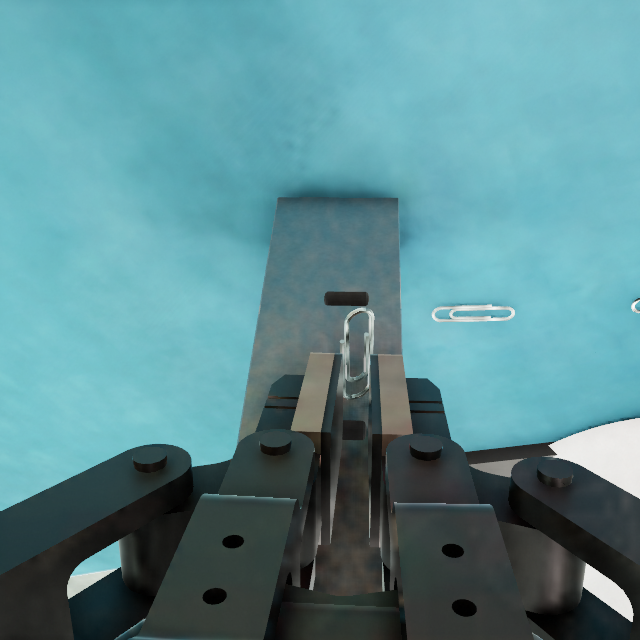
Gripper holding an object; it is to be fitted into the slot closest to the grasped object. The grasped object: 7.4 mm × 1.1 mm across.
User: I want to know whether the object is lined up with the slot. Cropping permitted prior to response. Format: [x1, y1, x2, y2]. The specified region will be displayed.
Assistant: [250, 270, 460, 480]
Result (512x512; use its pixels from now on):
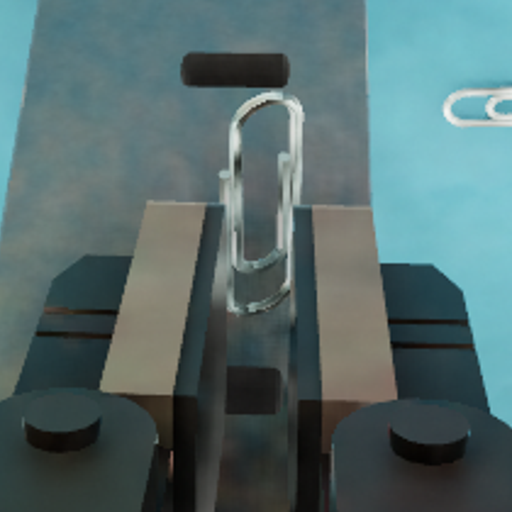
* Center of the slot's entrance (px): (219, 389)
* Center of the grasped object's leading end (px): (260, 311)
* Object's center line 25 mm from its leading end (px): (260, 122)
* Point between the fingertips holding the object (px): (256, 341)
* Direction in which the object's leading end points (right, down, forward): [0.03, 0.70, 0.72]
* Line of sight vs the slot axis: 36°
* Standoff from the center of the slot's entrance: 2 mm
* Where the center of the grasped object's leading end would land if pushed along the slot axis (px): (260, 326)
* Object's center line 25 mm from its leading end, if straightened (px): (258, 122)
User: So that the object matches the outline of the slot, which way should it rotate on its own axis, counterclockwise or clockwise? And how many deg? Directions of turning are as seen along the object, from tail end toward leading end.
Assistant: Clockwise, 23°
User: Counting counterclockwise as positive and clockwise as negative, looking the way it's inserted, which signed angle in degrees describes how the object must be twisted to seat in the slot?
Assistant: -23°
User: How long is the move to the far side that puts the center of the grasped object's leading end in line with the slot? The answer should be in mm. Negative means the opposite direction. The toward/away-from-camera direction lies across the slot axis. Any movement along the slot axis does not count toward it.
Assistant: -7
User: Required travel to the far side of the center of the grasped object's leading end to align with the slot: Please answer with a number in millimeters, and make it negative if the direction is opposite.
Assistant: -7
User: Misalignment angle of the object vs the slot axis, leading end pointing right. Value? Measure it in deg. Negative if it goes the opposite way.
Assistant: 0
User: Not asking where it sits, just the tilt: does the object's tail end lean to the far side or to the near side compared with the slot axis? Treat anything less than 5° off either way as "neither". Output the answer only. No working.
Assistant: neither
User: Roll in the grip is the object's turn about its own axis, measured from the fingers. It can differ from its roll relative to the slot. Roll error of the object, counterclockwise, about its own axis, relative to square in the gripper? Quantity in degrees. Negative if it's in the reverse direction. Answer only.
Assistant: 23
